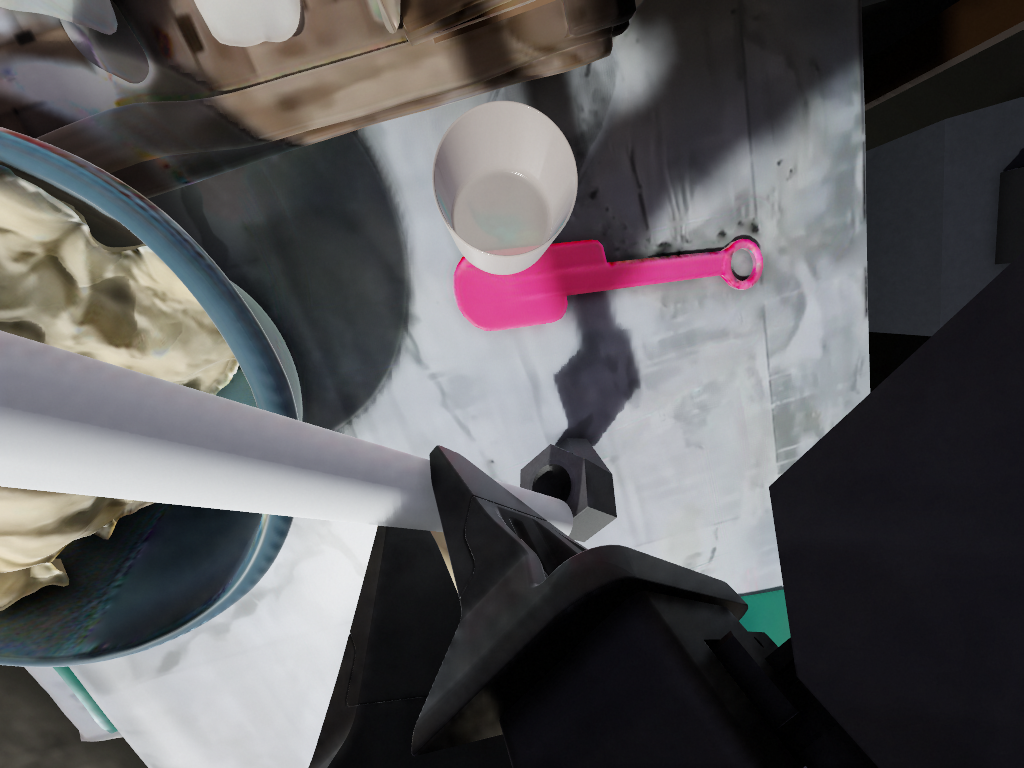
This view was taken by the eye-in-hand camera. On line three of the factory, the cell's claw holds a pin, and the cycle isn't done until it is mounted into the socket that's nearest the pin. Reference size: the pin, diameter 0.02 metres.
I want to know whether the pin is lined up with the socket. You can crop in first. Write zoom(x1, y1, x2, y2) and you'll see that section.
zoom(460, 420, 670, 630)
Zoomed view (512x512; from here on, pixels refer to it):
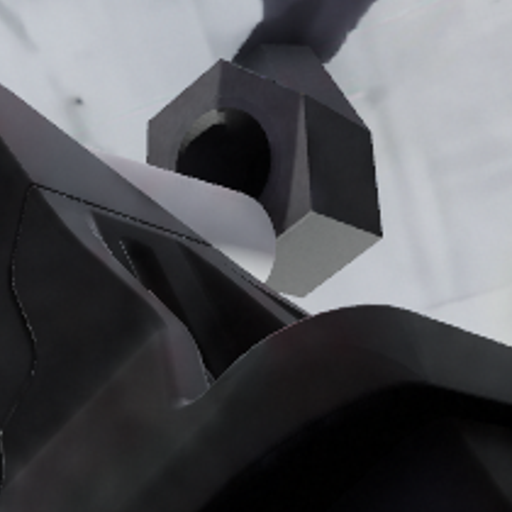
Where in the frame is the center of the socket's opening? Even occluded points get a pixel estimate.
x=221, y=162
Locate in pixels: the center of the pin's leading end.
x=229, y=244
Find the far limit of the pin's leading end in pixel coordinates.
x=188, y=229
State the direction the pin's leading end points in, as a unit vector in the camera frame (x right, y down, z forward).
[0.58, 0.39, 0.72]
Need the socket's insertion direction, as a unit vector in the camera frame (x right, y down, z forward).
[0.60, 0.41, 0.69]
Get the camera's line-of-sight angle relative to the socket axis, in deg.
33°
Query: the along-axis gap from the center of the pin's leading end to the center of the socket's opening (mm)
3.2 mm
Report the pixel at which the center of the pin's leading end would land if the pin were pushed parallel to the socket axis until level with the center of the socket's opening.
x=238, y=247
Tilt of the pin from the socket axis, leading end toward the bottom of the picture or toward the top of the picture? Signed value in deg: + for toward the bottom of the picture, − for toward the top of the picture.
-2
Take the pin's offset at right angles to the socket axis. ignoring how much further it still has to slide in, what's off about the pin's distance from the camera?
it's too close
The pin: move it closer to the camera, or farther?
Farther
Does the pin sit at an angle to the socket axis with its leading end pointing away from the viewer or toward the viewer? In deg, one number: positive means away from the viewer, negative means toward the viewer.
2
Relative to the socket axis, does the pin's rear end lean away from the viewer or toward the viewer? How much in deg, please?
toward, 2°
